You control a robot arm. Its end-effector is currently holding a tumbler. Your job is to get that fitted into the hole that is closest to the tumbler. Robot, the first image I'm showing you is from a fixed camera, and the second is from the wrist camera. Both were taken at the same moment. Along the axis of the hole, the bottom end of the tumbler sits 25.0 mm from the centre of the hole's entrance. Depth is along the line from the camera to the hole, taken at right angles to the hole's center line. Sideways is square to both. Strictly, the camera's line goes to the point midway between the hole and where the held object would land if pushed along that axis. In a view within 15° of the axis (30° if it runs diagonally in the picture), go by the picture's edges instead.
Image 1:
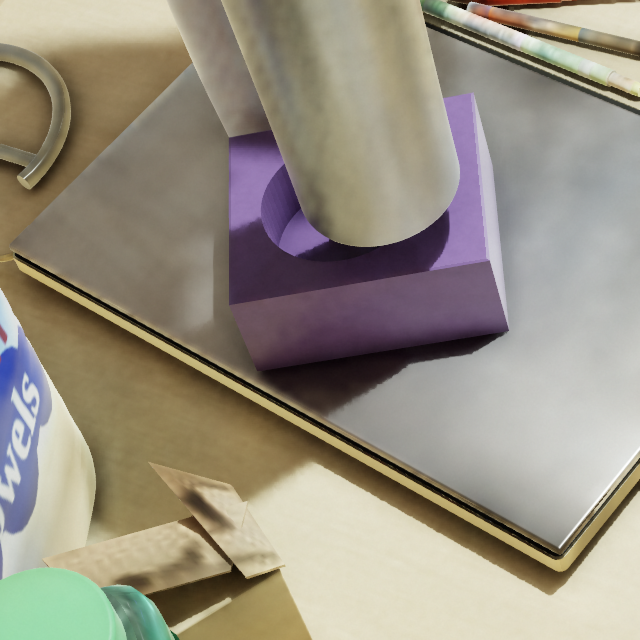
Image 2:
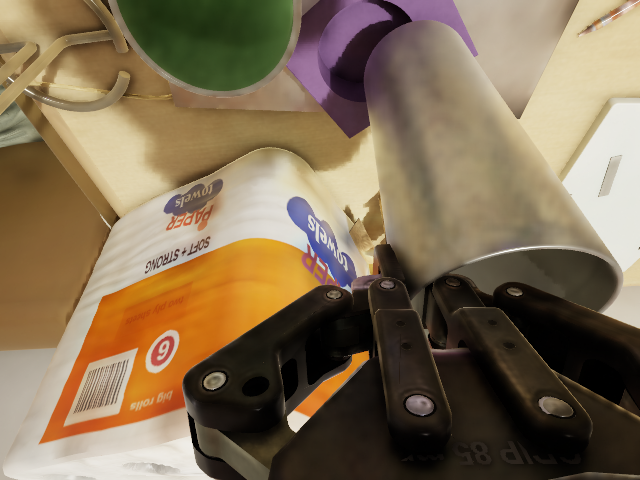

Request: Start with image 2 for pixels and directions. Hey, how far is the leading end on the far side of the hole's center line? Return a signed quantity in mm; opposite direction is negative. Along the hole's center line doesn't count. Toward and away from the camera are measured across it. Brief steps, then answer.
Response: Image 2: leading end at [414, 74], hole at [367, 55]
Image 1: leading end at [380, 186], hole at [340, 197]
Let g be the gap along the axis, d the offset away from image 2's camera, and s the offset to the right in image 2
s ≈ 27.7 mm
In image 2 it looks 20.4 mm out along the axis: 0.42 g + 0.9 d - 0.09 s = 20.4
In image 1 it looks -1.1 mm out along the axis: 0.68 g - 0.65 d - 0.34 s = -1.1
Solving: g = 25.3 mm, d = 13.6 mm
=> 13.6
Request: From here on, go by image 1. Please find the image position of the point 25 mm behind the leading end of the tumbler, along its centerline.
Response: [368, 148]
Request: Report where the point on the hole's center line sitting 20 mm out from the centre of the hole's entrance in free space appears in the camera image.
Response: [330, 168]
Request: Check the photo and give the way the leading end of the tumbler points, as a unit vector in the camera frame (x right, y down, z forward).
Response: [0.22, 0.61, 0.76]
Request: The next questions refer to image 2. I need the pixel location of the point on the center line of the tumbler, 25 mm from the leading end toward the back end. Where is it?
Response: [420, 91]
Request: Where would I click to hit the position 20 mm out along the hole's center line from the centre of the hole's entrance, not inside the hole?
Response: [370, 68]
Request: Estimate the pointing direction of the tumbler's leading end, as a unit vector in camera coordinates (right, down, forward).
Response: [-0.02, -0.76, 0.65]
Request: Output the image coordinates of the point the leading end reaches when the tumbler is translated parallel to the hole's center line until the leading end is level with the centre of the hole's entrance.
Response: [408, 57]
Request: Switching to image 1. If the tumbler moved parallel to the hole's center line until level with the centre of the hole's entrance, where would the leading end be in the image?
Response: [391, 222]
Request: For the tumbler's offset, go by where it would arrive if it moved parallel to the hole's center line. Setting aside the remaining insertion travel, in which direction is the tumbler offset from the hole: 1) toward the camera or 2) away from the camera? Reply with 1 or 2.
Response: 1
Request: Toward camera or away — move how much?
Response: 24.7 mm away from the camera.
